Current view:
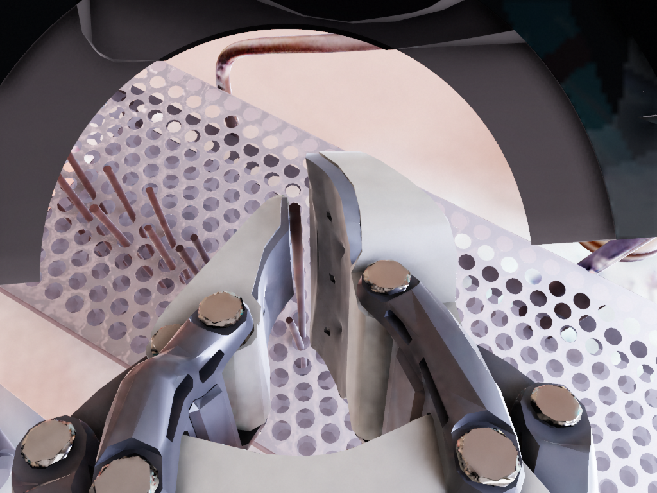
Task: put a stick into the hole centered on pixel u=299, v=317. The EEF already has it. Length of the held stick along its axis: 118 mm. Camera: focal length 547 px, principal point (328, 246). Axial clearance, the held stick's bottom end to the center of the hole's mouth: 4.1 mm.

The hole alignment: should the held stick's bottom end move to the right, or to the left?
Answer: left
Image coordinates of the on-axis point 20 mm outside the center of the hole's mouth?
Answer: (299, 304)
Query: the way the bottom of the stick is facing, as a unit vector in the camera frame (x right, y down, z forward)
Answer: [-0.03, 0.40, 0.91]
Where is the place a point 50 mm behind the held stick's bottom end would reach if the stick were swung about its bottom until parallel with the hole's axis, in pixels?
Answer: (301, 299)
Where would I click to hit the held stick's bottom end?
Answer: (302, 335)
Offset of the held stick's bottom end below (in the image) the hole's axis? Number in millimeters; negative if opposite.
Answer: 8.9
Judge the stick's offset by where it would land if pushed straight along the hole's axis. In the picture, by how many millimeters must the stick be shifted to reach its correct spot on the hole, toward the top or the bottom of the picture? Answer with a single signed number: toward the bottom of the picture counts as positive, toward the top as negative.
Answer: -8.9 mm
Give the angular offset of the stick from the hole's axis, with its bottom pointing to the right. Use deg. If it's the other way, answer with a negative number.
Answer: 0.4
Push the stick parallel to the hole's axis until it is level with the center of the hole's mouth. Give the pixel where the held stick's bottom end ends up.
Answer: (302, 337)
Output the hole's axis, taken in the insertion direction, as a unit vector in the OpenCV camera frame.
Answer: [-0.03, 0.40, 0.92]
